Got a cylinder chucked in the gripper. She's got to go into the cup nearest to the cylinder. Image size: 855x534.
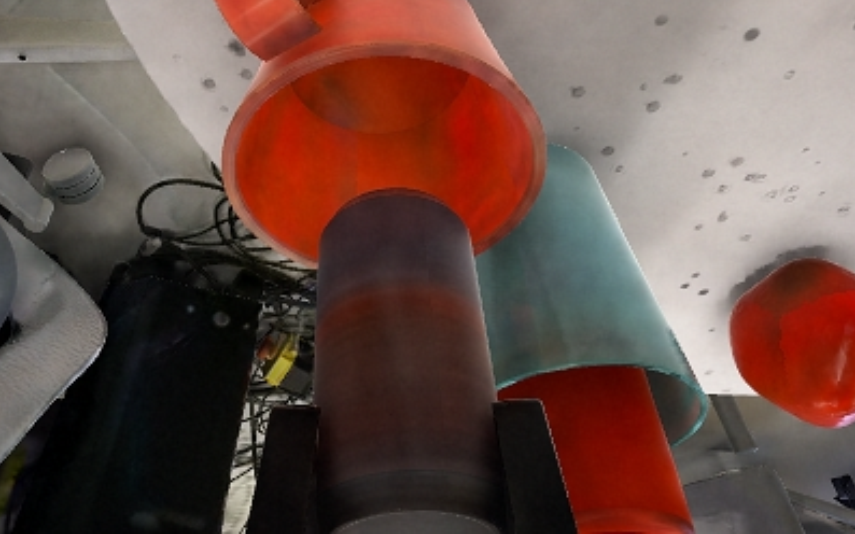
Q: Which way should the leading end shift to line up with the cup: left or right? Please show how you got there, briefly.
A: Leading end at (393, 233), cup at (384, 181)
Gap along the axis ≈ 5.5 mm
Pushed straight in, it lands at (392, 211)
Its miss has a component of 6.7 px right
Scale that way ≈ 5.4 px/mm
Offset = 6.7 / 5.4 = 1.2 mm
Final answer: left
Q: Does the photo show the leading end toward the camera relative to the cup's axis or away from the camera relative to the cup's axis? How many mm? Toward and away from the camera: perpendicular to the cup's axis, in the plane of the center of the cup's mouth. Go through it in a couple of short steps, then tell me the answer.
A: Leading end at (393, 233), cup at (384, 181)
Gap along the axis ≈ 5.5 mm
Pushed straight in, it lands at (392, 211)
Its miss has a component of 30.1 px away from the camera
Scale that way ≈ 3.75 px/mm
Offset = 30.1 / 3.75 = 8.0 mm
Final answer: away, 8.0 mm
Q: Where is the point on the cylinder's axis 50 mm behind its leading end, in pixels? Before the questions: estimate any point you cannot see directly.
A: (411, 515)
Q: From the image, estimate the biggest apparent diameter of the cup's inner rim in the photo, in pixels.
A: 299 px
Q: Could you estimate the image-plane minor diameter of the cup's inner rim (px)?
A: 214 px
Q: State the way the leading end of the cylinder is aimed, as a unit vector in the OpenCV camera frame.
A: [-0.01, -0.71, 0.71]
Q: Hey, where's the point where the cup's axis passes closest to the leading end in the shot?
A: (385, 203)
